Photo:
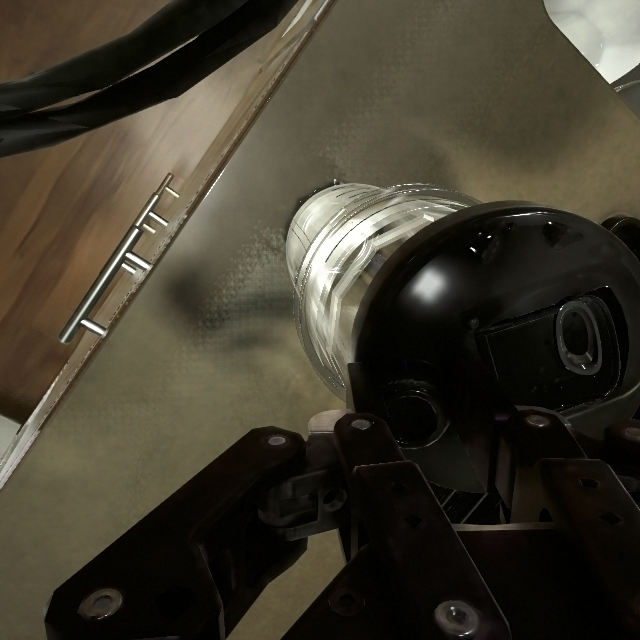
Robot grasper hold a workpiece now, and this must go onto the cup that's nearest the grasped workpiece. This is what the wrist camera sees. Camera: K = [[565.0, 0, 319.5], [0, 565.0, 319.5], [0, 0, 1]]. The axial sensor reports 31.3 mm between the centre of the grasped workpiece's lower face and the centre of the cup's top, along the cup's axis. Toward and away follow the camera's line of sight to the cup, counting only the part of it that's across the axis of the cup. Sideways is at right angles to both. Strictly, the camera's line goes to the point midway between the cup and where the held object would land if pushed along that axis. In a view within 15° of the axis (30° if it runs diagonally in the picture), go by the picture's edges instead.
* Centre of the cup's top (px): x=443, y=332
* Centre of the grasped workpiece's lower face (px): x=495, y=348
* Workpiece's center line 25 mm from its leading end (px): x=526, y=381
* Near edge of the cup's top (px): x=360, y=264
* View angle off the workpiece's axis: 31°
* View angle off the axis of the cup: 31°
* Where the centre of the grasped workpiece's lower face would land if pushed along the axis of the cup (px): x=456, y=318
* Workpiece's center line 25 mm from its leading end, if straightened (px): x=536, y=380

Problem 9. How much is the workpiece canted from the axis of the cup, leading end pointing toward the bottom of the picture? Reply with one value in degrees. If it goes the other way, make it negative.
-5

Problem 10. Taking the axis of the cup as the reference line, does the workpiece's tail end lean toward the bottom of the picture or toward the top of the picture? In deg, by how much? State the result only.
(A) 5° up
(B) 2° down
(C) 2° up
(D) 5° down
D

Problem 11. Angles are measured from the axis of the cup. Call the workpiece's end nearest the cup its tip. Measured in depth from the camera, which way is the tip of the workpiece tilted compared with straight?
Away from the camera

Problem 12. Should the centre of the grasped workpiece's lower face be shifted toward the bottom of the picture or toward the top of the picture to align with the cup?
Down

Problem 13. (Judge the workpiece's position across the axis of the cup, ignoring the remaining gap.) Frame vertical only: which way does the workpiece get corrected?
Toward the bottom
